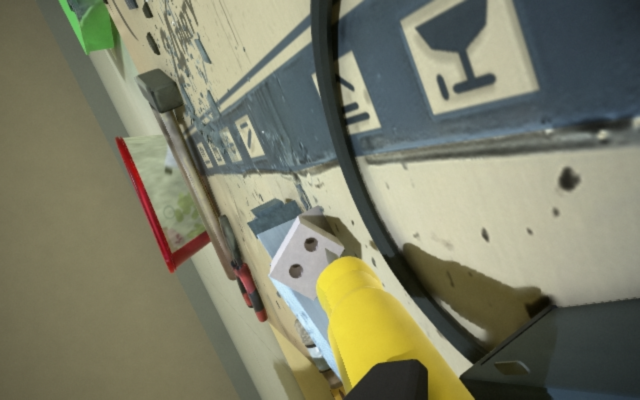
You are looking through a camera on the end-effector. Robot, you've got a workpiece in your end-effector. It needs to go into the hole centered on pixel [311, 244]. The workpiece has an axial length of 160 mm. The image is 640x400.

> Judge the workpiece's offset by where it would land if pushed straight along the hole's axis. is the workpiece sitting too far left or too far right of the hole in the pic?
too far right

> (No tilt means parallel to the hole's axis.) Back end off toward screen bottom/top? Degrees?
Toward screen bottom, 7°

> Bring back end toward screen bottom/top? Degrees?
Toward screen top, 7°

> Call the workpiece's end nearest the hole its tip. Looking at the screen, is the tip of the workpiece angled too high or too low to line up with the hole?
Too high

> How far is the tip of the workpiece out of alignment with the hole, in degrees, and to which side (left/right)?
4 degrees, left

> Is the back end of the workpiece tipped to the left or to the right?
right
